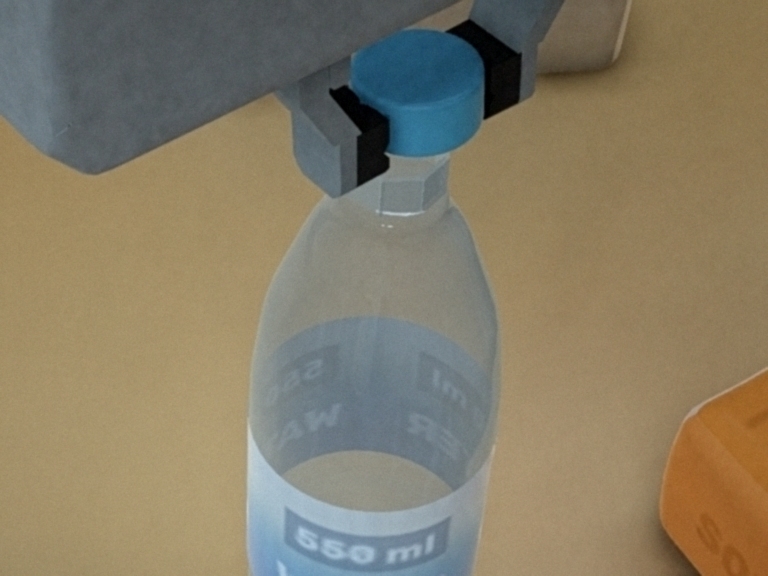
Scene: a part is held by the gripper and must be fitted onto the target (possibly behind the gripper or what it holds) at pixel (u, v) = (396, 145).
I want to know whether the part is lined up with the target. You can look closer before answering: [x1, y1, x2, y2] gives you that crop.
[280, 0, 540, 260]
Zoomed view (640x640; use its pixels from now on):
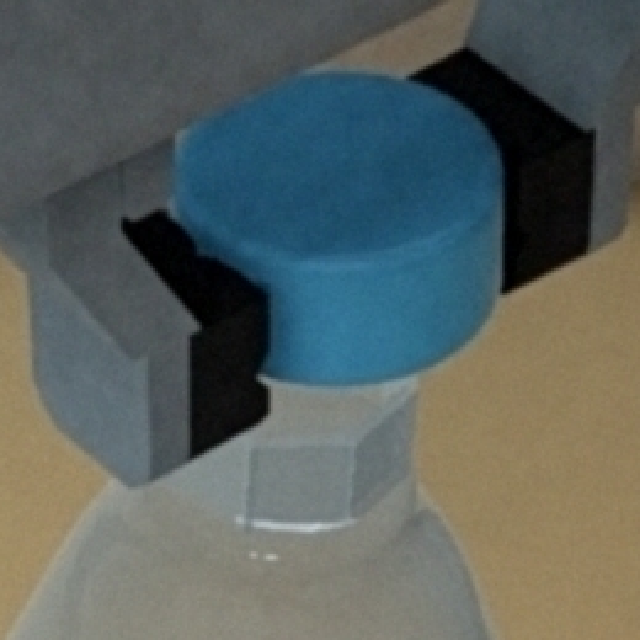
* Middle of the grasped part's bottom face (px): (337, 290)
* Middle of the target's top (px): (287, 358)
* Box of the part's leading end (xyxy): [174, 193, 501, 393]
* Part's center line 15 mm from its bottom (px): (336, 161)
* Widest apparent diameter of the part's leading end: 327 px
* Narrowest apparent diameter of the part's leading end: 199 px
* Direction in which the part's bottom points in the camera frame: [0.02, 0.73, 0.68]
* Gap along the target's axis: 3.2 mm
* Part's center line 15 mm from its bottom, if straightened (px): (348, 170)
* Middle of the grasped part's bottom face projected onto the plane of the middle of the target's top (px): (335, 315)
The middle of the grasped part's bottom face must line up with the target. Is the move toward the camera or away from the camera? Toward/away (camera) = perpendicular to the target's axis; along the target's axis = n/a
Toward
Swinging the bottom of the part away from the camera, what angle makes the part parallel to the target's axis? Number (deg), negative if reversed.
4.5
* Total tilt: 6.5°
